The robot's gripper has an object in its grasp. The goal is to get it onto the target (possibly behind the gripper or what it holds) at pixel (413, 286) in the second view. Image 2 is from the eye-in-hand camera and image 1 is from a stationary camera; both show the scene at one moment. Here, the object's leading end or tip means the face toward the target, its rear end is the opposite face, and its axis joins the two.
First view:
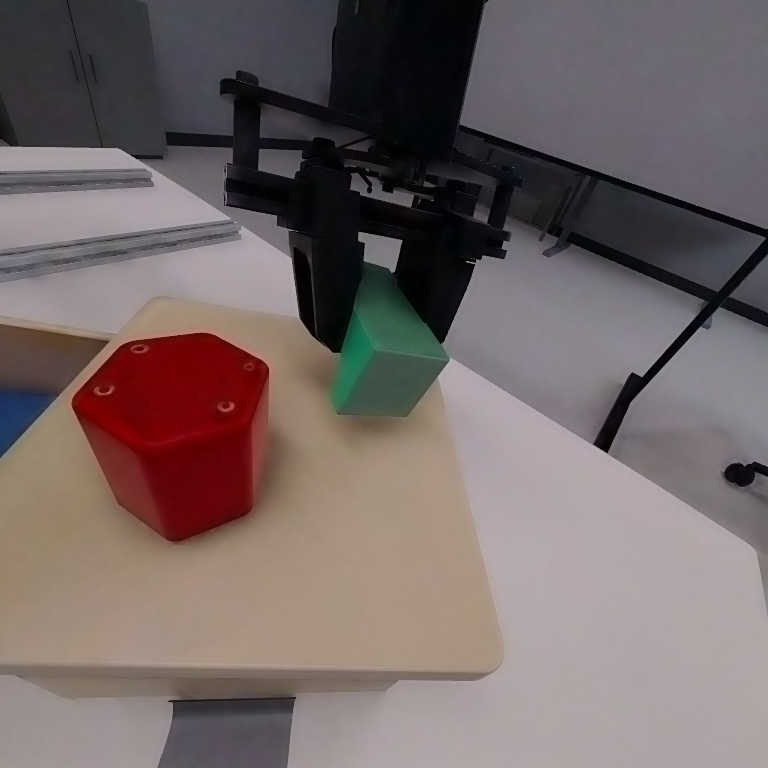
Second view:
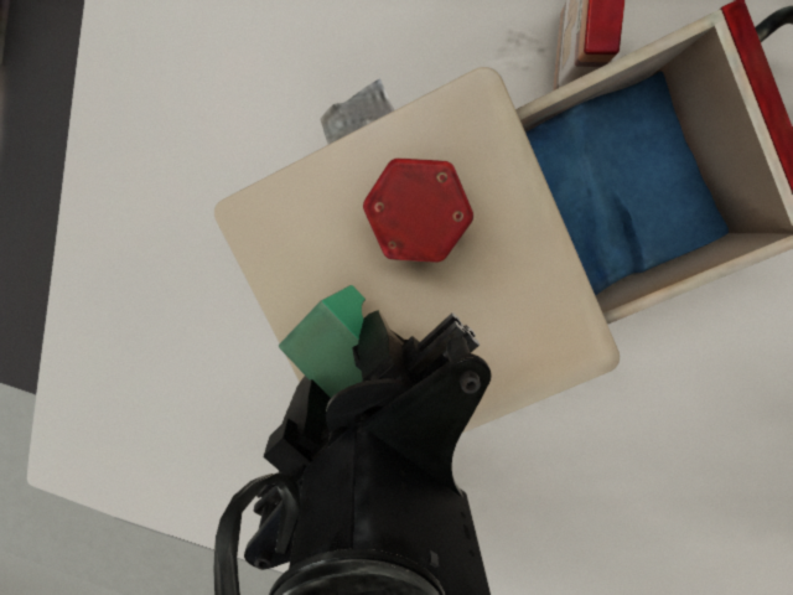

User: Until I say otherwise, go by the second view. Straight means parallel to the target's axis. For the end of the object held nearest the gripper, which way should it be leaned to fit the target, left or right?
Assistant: right
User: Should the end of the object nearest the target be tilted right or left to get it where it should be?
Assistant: left
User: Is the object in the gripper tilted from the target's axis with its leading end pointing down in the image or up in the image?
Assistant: Up
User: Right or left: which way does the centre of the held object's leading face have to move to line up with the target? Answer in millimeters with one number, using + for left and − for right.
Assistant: -15
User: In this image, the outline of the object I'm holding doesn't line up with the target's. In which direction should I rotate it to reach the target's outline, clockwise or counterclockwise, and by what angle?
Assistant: Clockwise, 19.5°.
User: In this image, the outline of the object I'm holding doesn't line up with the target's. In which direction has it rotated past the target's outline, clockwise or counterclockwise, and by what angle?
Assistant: Counterclockwise, 19.5°.
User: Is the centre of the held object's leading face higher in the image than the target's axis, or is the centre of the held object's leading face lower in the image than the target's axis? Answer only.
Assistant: Lower
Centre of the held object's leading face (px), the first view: x=350, y=361
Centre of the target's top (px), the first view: x=275, y=420
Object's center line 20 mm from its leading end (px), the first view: x=370, y=321
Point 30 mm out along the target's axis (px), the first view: x=278, y=360
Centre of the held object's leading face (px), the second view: x=377, y=352
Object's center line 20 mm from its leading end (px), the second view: x=361, y=369
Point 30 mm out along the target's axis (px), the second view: x=407, y=293
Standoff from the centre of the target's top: 19 mm
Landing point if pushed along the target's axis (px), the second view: x=383, y=342
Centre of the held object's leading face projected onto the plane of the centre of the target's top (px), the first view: x=343, y=395
